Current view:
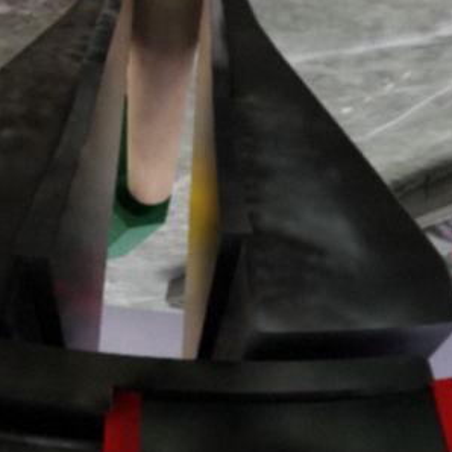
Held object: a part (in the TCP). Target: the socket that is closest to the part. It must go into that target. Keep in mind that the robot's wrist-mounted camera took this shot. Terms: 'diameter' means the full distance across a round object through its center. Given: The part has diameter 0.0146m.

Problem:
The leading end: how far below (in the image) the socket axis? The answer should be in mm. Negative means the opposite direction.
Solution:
-2.0

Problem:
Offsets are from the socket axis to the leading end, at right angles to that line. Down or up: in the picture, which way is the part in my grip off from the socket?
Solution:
up

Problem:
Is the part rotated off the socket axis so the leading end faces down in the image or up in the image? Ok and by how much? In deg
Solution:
0 degrees

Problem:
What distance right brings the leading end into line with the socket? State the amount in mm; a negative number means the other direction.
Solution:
-2.1

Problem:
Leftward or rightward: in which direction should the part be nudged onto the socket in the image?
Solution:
Leftward

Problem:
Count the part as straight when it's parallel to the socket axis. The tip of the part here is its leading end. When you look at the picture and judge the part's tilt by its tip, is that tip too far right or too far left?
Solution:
The tip is too far right.

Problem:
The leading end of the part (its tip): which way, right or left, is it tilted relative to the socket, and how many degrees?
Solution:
Right, 18°
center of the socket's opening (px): [138, 194]
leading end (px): [150, 183]
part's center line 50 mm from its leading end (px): [157, 98]
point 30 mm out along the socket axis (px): [173, 156]
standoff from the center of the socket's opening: 5.4 mm
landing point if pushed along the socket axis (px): [144, 189]
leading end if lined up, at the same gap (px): [144, 188]
